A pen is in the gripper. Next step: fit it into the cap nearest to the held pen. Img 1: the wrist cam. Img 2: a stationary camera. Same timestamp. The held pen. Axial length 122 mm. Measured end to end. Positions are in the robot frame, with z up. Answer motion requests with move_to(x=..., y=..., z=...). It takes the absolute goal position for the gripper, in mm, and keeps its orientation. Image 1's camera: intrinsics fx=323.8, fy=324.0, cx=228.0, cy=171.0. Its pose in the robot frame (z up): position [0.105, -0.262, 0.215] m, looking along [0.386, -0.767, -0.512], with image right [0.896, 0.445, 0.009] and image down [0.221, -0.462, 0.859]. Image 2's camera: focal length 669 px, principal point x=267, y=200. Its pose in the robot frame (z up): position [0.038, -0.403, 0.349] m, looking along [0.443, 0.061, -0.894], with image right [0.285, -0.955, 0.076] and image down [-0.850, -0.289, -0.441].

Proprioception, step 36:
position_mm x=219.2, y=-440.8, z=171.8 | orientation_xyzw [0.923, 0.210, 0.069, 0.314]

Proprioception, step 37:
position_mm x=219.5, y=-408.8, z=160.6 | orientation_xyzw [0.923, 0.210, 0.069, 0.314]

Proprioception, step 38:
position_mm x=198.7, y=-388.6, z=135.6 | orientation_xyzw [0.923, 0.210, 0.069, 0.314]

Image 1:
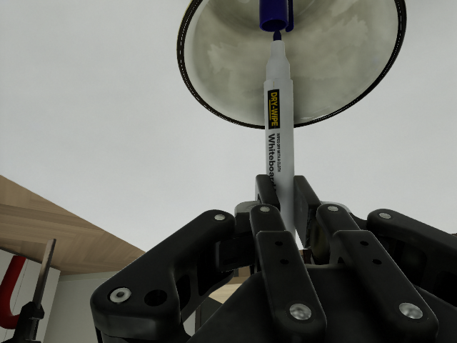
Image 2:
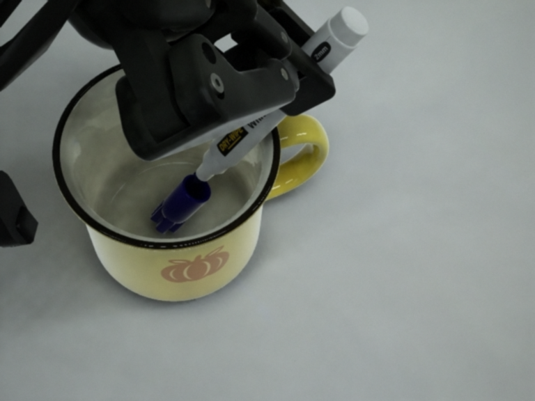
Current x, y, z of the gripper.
x=198.7, y=-388.6, z=135.6
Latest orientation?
[0.923, 0.210, 0.069, 0.314]
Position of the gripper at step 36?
x=219.2, y=-440.8, z=171.8
